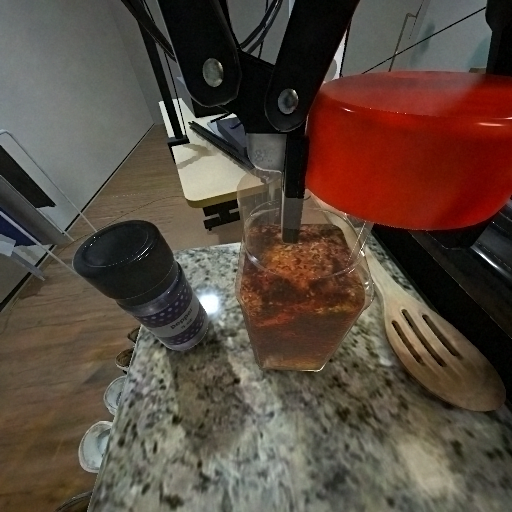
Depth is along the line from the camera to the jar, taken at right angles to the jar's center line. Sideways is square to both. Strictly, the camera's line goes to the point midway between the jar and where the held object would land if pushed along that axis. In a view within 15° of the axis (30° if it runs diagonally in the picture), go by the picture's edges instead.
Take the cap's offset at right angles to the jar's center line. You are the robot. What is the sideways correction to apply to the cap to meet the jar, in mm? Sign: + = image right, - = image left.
-24.5 mm
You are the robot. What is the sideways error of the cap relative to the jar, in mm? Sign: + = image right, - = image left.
+24.5 mm
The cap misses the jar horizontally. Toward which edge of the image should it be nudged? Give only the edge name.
left
